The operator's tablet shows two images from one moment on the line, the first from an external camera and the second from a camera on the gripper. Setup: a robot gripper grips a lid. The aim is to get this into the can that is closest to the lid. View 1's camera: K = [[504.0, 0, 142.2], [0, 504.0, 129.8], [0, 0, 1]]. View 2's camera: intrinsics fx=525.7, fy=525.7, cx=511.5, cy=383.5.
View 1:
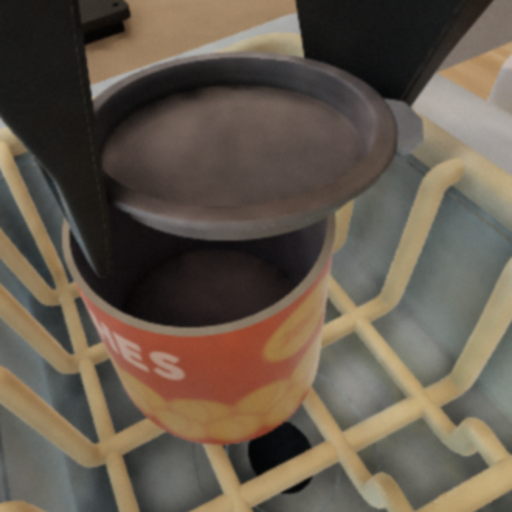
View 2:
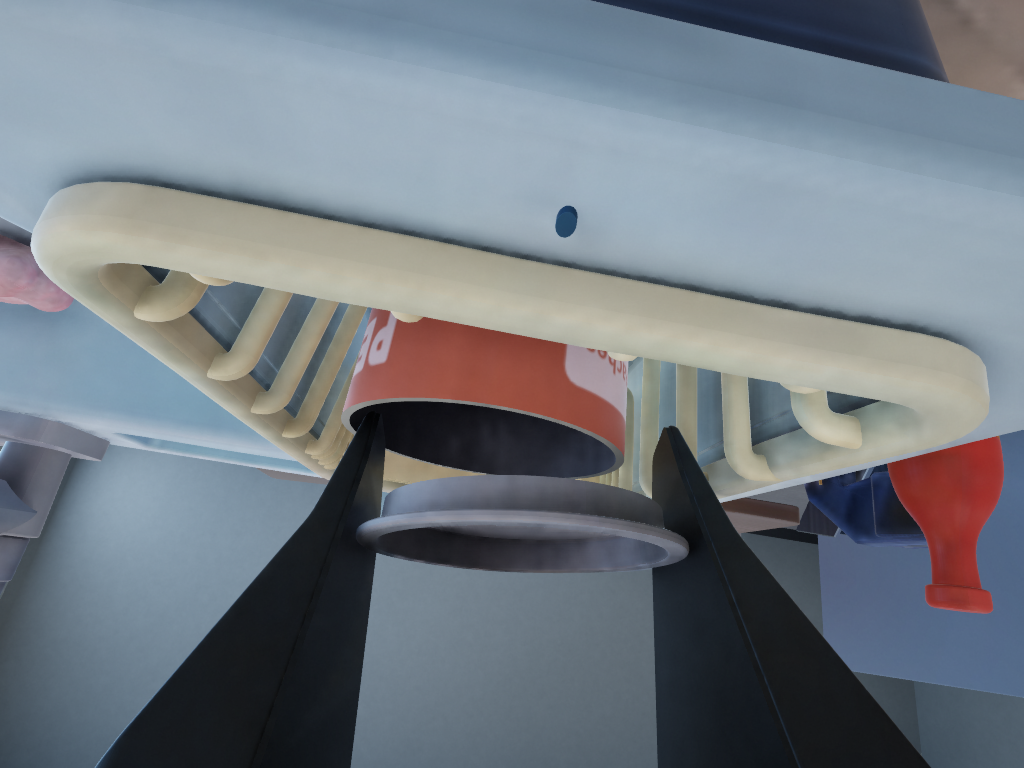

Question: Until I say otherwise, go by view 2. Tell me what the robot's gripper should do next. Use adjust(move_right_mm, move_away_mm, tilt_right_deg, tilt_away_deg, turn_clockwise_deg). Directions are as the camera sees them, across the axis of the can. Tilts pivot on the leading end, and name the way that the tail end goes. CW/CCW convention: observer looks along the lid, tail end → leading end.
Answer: adjust(-10.6, 0.8, -5, 6, 0)
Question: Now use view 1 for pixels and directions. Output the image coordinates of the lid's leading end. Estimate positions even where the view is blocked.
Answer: (226, 147)
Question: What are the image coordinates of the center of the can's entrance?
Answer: (193, 210)
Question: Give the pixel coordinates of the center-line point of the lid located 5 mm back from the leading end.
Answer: (225, 128)
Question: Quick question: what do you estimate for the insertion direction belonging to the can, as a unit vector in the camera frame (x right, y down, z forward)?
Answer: [0.17, 0.76, 0.63]
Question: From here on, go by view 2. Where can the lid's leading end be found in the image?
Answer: (522, 512)
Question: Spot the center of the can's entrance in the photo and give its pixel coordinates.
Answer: (483, 445)
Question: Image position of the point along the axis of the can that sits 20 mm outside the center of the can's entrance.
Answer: (467, 537)
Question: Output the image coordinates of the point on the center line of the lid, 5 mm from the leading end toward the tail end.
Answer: (521, 536)
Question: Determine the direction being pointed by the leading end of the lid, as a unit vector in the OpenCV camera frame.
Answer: [0.04, -0.90, 0.44]
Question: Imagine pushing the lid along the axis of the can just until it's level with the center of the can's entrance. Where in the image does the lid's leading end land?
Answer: (530, 452)
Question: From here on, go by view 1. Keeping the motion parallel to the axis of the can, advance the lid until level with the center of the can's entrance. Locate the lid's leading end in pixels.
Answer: (230, 189)
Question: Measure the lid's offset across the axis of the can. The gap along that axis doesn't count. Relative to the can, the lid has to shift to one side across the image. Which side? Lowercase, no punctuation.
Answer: left
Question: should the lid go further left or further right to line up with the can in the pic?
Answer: further left
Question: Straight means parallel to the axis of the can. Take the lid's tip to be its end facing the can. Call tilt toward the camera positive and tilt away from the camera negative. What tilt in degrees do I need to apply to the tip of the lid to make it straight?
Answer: -7.4°
